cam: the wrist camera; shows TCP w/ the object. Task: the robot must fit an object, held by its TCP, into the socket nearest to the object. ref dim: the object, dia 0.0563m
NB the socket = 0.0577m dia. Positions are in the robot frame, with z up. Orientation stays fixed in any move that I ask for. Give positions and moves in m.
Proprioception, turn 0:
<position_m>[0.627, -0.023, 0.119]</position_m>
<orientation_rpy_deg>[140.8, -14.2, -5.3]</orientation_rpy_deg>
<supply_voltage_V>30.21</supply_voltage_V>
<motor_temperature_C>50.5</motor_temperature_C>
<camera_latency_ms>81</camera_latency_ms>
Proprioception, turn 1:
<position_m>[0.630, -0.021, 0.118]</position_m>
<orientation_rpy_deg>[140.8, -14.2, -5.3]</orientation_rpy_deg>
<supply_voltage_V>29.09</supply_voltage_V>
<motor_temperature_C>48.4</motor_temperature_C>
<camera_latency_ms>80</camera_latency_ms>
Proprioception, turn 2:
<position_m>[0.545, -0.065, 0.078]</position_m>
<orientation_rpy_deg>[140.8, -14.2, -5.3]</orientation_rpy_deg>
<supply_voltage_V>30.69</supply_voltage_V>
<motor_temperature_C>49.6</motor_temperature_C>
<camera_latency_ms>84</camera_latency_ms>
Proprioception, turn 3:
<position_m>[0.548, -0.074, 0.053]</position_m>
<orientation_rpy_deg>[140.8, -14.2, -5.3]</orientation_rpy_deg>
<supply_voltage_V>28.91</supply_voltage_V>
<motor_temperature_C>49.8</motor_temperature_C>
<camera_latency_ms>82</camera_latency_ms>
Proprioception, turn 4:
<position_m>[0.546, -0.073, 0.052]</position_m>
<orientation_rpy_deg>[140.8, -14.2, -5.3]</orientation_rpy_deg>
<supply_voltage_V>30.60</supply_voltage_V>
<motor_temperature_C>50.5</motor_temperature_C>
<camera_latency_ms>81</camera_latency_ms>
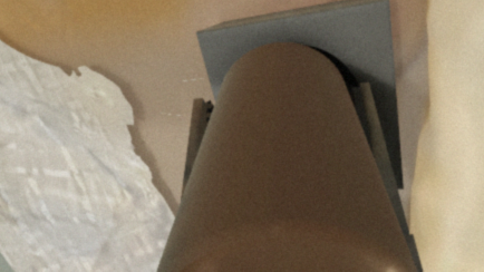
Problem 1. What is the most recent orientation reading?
[140.8, -14.2, -5.3]
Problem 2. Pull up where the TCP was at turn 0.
[0.627, -0.023, 0.119]
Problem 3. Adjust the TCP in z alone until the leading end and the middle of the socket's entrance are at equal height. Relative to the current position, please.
[0.000, 0.000, -0.007]
